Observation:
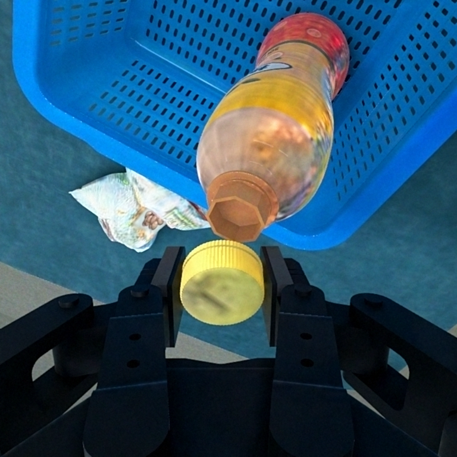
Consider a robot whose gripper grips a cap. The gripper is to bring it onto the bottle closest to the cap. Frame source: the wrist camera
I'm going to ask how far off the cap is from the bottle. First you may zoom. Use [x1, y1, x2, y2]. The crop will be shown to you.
[150, 170, 330, 350]
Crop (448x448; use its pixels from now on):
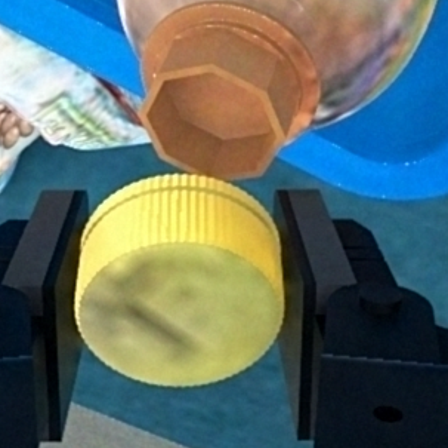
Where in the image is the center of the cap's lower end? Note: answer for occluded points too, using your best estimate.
[180, 253]
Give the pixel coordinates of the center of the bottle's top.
[210, 126]
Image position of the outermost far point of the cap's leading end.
[157, 322]
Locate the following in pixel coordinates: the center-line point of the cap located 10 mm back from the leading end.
[180, 299]
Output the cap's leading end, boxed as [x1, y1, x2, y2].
[80, 173, 280, 324]
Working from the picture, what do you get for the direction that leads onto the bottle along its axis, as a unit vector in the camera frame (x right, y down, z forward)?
[0.26, -0.63, 0.73]
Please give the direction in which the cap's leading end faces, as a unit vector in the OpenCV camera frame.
[-0.01, -0.58, 0.82]
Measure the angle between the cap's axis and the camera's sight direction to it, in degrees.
41°
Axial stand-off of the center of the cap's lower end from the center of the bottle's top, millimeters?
22 mm
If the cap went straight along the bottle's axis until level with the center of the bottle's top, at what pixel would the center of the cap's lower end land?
[216, 159]
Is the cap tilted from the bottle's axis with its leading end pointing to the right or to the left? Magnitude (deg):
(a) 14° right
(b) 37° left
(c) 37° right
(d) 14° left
d
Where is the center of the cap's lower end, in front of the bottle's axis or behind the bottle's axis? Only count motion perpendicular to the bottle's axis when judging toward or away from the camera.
behind
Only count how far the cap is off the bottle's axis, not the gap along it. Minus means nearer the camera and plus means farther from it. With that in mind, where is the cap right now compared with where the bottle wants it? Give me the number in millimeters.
+6 mm
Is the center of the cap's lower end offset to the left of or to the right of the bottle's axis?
right
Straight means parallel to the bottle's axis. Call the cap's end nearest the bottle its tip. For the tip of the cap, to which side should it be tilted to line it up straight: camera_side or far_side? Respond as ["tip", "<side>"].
["tip", "camera_side"]
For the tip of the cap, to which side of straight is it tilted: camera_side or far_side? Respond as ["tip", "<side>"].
["tip", "far_side"]
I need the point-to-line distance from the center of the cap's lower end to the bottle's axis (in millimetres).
7 mm
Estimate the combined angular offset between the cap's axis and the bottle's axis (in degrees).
17°
